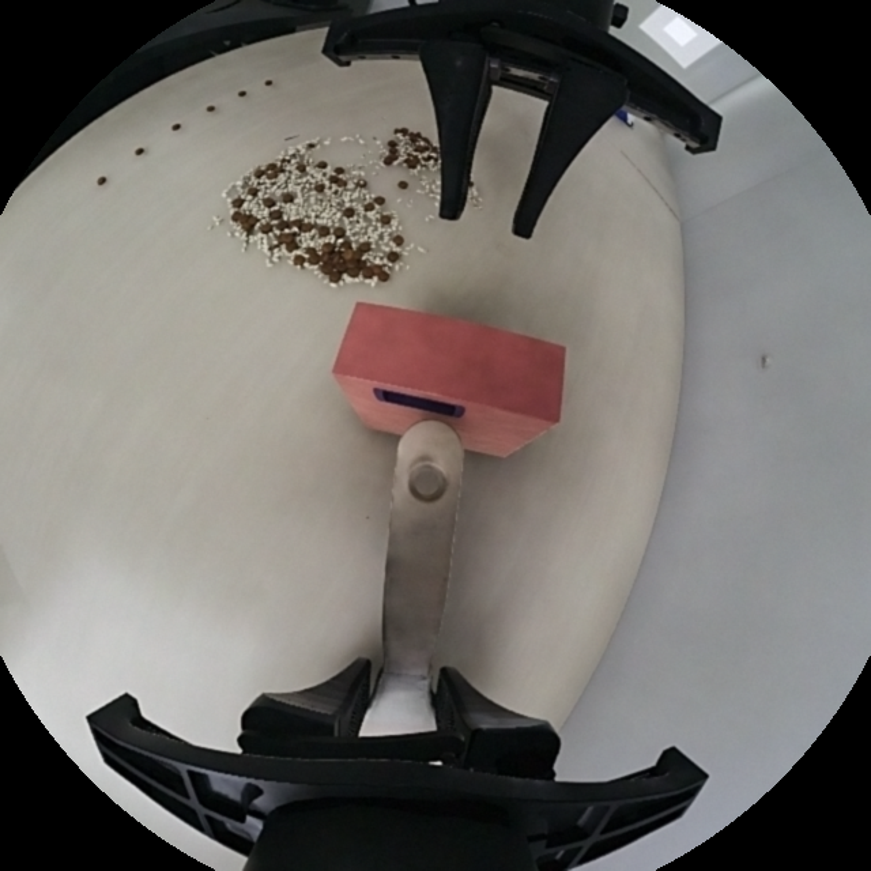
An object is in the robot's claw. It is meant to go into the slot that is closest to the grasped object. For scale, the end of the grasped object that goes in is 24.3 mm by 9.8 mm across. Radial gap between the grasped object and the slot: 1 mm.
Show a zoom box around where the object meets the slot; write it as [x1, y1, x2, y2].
[300, 270, 640, 610]
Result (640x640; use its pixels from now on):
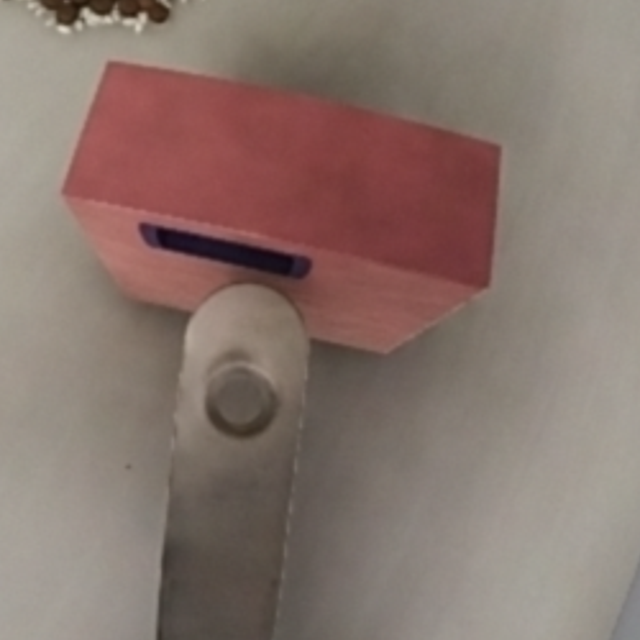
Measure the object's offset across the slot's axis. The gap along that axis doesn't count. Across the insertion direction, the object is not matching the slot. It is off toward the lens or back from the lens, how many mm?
Back from the lens, 8 mm.
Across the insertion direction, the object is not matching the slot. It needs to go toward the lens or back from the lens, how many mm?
Toward the lens, 8 mm.
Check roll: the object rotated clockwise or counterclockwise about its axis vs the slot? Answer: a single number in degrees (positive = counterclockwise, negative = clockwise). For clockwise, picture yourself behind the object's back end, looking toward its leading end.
-1
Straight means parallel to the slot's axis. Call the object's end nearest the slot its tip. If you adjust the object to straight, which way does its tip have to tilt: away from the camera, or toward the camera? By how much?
Away from the camera, 5 degrees
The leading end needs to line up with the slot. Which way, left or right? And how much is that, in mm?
7 mm left
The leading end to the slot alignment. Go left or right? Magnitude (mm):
7 mm left
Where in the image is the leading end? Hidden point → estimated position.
(253, 282)
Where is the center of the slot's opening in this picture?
(224, 251)
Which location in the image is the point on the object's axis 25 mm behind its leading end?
(239, 408)
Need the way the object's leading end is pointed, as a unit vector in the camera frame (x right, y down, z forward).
[0.11, -0.99, 0.12]
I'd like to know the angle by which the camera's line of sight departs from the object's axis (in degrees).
81
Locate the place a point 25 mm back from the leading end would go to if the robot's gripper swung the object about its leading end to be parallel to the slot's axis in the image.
(226, 406)
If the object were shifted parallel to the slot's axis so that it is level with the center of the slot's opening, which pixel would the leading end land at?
(256, 270)
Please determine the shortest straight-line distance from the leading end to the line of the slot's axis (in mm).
10
